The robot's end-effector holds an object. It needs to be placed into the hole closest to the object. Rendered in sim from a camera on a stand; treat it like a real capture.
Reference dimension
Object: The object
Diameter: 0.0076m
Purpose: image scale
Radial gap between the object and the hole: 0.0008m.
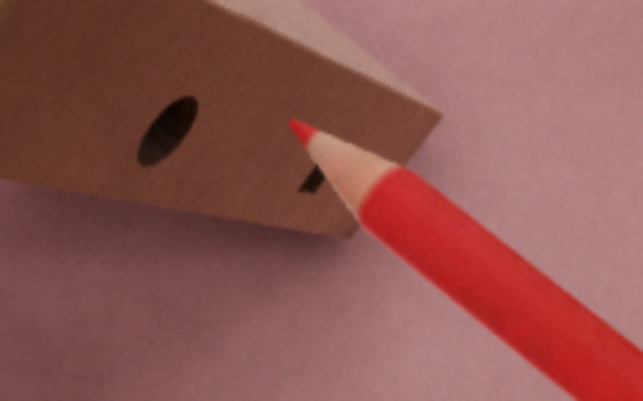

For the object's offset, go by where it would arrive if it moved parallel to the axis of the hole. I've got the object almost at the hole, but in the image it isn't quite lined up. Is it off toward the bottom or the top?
top

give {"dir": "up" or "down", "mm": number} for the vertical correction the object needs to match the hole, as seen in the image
{"dir": "down", "mm": 9}

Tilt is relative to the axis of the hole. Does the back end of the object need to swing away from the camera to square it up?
Yes

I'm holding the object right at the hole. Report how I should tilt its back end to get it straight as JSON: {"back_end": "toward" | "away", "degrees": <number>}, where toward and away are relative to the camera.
{"back_end": "away", "degrees": 5}

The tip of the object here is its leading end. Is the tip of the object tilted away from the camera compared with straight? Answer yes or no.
yes
